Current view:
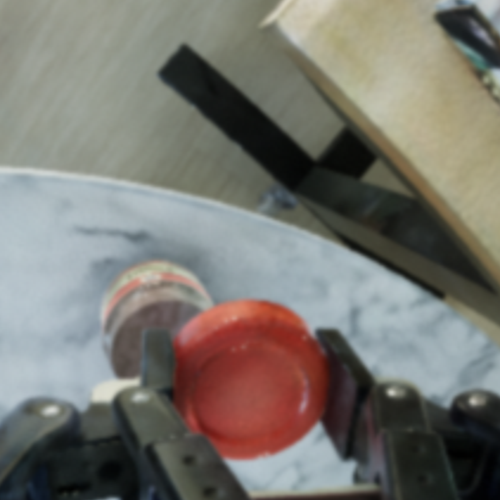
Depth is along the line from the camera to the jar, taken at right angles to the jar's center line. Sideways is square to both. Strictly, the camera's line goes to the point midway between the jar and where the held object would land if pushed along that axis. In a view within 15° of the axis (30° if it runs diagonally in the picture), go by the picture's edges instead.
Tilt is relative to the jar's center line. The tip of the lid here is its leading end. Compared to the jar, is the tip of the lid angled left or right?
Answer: Right.
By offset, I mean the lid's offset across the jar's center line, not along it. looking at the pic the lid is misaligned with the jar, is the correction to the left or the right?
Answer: to the left
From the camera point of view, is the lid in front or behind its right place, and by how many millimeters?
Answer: In front, 6 mm
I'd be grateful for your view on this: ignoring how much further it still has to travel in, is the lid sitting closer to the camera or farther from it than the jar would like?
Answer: closer
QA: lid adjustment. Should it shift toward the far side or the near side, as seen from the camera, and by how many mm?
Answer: Far side, 6 mm
